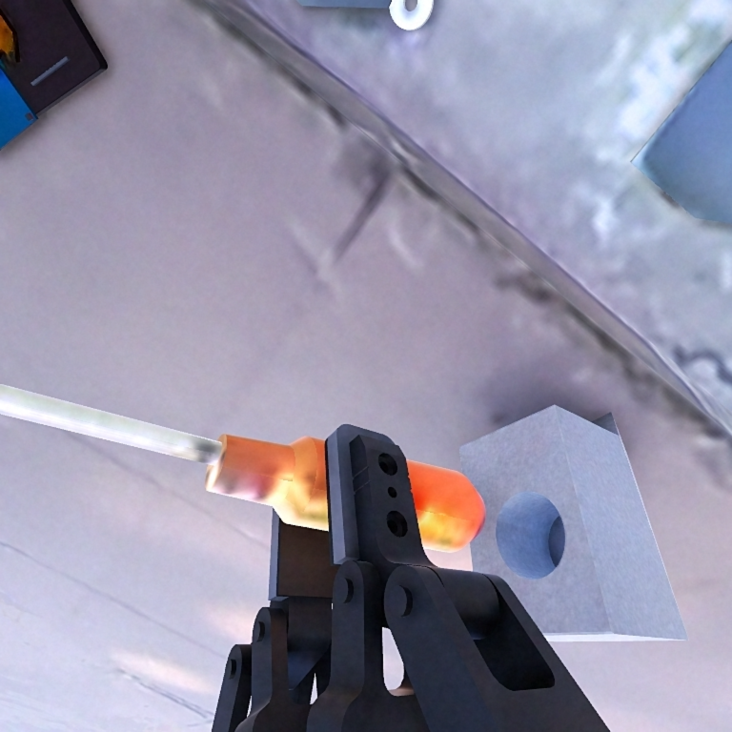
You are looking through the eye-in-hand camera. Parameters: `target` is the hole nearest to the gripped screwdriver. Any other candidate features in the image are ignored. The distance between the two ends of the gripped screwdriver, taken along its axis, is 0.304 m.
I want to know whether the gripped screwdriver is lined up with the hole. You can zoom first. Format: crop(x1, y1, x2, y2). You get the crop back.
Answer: crop(180, 290, 600, 710)
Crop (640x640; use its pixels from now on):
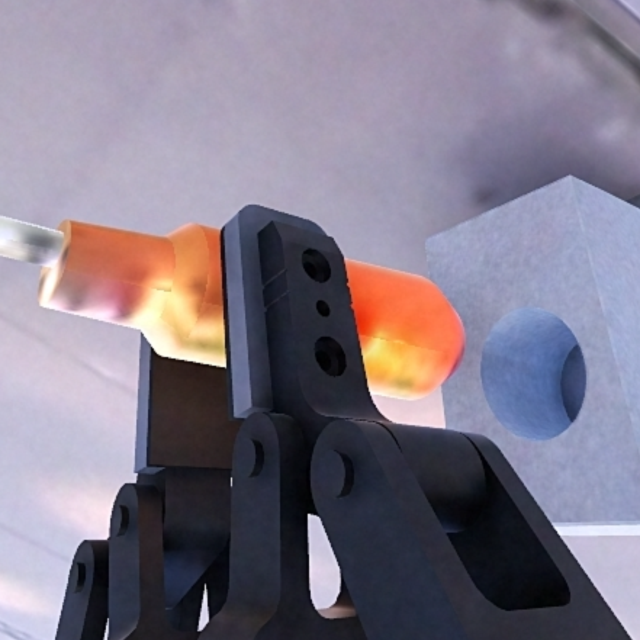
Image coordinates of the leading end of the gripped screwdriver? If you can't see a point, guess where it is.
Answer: (438, 341)
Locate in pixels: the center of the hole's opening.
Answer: (529, 371)
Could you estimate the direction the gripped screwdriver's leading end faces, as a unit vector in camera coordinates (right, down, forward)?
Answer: [0.82, 0.32, 0.47]
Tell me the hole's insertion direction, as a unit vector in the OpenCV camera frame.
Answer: [0.82, 0.34, 0.47]
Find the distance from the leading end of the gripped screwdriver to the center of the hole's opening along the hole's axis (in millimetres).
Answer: 21.3 mm
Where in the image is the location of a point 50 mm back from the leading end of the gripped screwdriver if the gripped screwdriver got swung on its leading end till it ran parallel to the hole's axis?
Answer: (272, 299)
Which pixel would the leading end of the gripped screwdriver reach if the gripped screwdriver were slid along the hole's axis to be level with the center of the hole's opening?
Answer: (495, 356)
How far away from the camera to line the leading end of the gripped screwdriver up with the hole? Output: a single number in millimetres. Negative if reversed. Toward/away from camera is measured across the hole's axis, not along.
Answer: -11.0
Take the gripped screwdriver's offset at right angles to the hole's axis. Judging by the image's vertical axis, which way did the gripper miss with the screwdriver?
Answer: Up
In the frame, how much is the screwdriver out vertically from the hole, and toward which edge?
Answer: 1.6 mm, toward the top edge
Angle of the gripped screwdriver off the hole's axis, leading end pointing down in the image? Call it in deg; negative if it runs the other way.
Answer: -1
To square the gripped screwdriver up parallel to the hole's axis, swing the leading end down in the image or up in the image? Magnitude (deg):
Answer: Down, 1°
